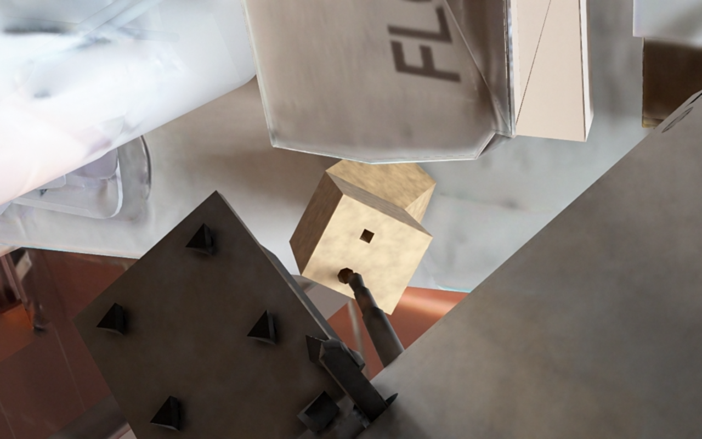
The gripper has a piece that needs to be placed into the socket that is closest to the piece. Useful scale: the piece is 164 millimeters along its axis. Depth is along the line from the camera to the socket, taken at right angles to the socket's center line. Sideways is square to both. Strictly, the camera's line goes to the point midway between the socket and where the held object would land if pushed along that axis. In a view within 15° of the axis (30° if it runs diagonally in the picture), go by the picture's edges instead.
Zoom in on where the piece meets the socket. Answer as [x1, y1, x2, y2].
[300, 250, 400, 350]
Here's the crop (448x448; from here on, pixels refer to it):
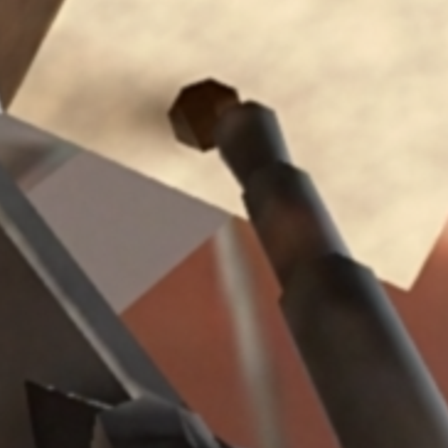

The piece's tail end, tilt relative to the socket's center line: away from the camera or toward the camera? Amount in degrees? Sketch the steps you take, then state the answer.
Leading end at (245, 130)
50 mm back along its center line: (337, 315)
If it were straight, that would be at (353, 325)
The difference has a component of 17.0 px toward the camera
At about 11.07 px/mm, that's 17.0 / 11.07 = 1.5 mm
Its tail end leans asin(1.5 / 50) = 2° that way, so its leading end points away from the camera
Answer: 2 deg toward

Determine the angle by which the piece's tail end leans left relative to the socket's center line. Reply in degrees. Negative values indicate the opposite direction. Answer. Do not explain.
+1

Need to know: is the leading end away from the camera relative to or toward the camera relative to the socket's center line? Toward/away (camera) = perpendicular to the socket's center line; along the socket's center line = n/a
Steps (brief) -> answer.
Leading end at (245, 130), socket at (206, 115)
Gap along the axis ≈ 4.2 mm
Pushed straight in, it lands at (237, 116)
Its miss has a component of 15.8 px away from the camera
Scale that way ≈ 9.52 px/mm
Offset = 15.8 / 9.52 = 1.7 mm
Answer: away
